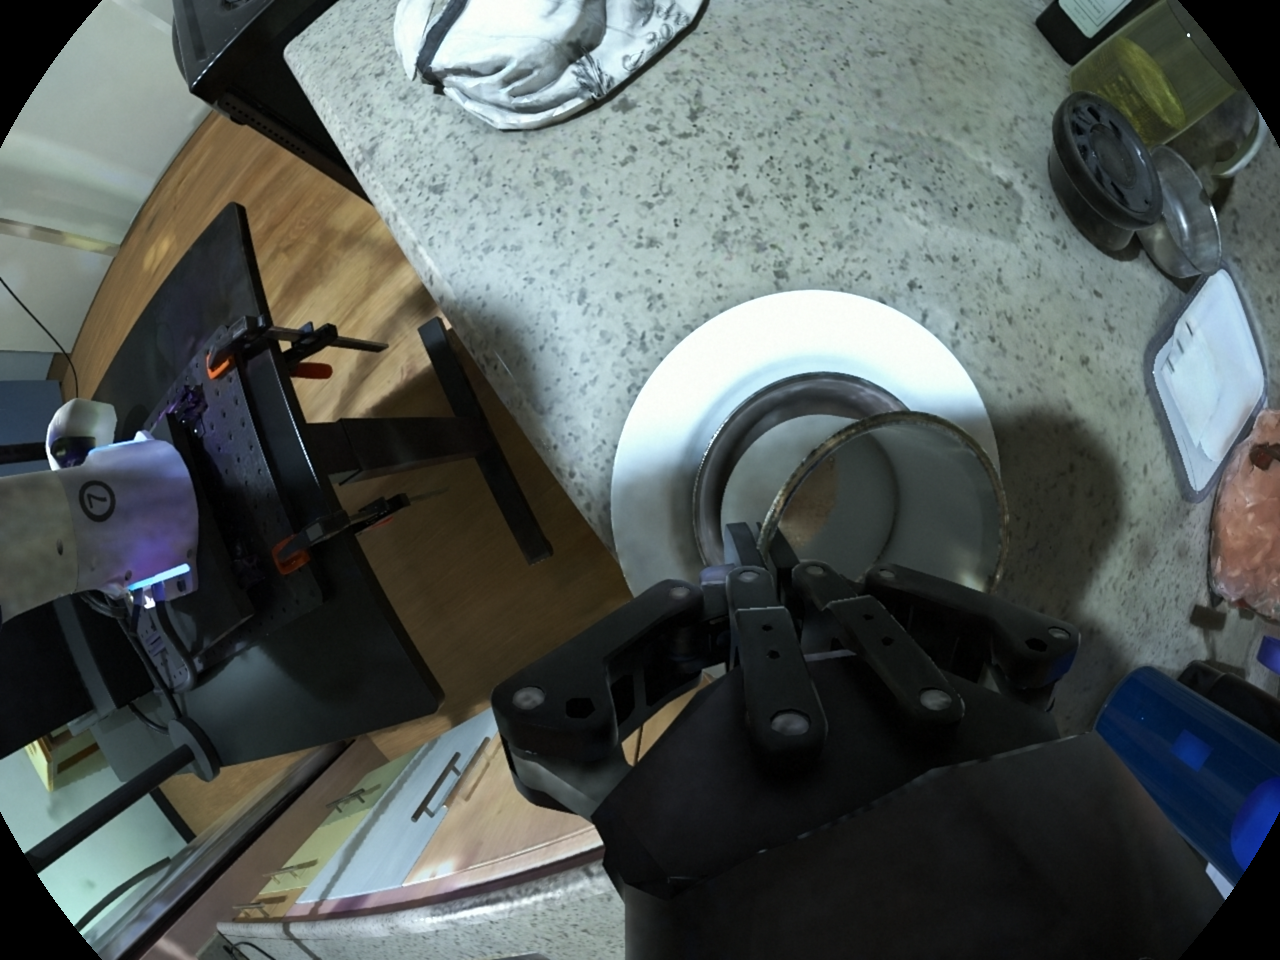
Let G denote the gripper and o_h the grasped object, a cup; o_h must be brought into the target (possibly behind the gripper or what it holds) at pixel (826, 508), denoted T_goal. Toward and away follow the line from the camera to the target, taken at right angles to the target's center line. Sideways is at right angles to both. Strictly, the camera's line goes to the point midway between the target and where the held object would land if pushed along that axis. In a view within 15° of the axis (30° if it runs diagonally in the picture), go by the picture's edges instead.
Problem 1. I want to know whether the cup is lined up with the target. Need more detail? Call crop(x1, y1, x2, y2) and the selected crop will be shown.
crop(490, 260, 1020, 790)
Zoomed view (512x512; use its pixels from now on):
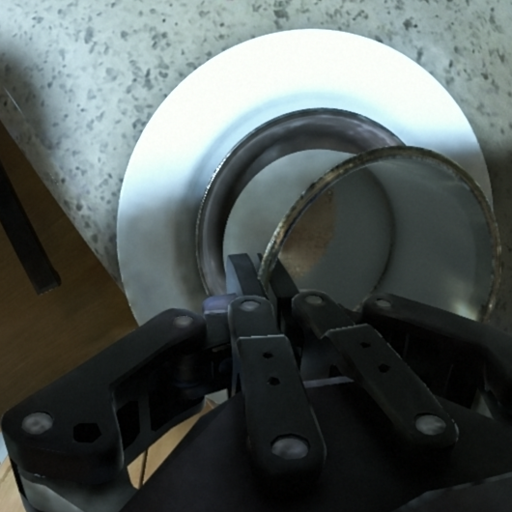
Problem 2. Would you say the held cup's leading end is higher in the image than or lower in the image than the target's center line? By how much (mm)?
Lower, 4.9 mm
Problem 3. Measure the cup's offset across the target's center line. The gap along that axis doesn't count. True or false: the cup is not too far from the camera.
True
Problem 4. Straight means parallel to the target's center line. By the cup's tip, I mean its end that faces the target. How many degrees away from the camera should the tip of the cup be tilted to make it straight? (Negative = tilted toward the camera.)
7.3°
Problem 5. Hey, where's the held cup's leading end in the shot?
[314, 244]
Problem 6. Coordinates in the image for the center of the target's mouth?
[325, 239]
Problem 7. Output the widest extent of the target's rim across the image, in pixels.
246 px
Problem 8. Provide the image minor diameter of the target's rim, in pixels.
230 px
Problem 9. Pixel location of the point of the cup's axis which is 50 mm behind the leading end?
[358, 273]
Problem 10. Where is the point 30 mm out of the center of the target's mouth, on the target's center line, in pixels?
[343, 250]
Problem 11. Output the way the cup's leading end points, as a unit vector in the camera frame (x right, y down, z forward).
[-0.03, -0.16, 0.99]
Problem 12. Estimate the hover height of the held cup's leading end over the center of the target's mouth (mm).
9.6 mm
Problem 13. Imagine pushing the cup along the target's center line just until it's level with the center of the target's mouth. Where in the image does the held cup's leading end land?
[309, 241]
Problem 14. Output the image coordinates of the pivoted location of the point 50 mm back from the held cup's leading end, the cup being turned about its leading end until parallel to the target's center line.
[346, 266]
